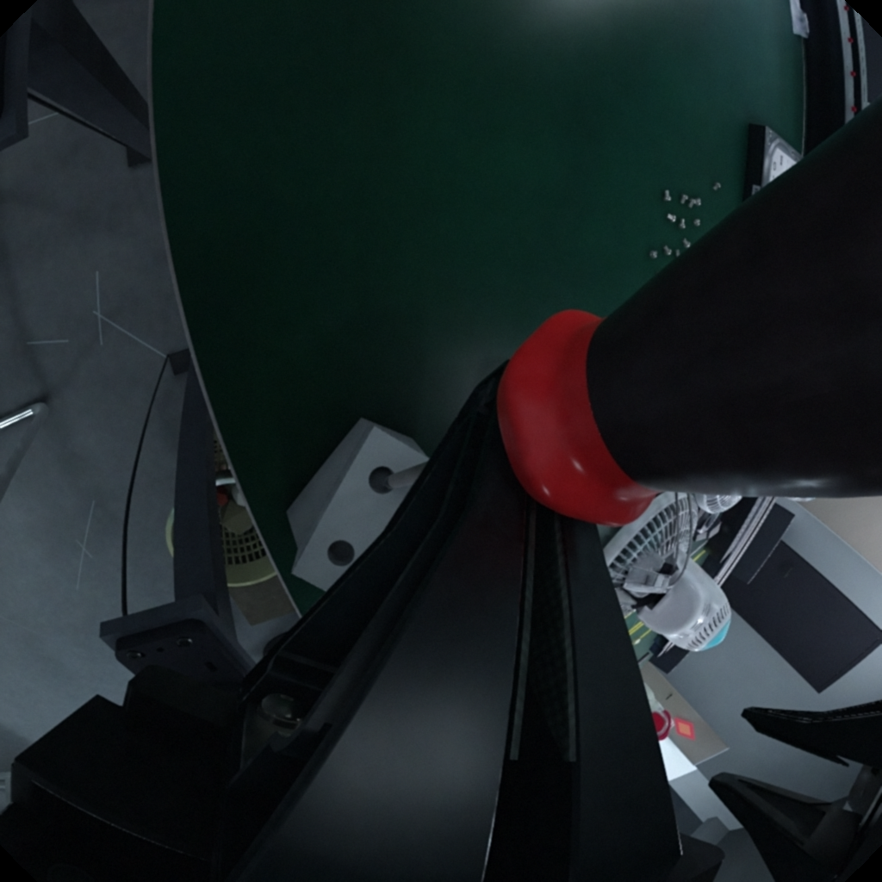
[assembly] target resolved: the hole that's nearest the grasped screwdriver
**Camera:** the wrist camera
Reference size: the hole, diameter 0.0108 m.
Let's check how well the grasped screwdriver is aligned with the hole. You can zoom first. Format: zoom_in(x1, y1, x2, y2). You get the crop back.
zoom_in(340, 430, 440, 530)
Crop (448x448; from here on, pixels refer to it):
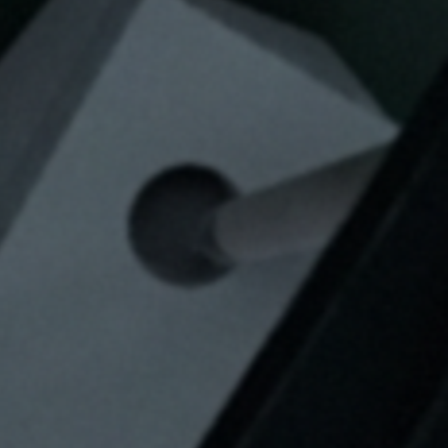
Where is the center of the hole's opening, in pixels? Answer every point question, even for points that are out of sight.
(189, 226)
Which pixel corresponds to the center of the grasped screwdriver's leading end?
(202, 242)
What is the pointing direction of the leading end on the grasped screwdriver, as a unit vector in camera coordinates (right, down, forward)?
[-0.37, 0.18, 0.91]
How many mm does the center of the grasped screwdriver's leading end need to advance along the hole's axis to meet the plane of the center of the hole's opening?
Hard to tell when looking along the axis: roughly 0 to 13 mm. A side view would settle it.
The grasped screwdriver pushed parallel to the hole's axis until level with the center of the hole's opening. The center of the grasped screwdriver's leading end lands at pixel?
(192, 232)
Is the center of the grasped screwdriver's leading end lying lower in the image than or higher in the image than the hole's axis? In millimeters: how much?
lower, 1 mm
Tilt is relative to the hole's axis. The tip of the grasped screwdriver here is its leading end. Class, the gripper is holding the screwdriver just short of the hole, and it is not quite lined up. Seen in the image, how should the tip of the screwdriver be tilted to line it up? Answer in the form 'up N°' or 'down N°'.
up 11°
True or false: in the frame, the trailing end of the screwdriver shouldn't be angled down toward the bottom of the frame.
False
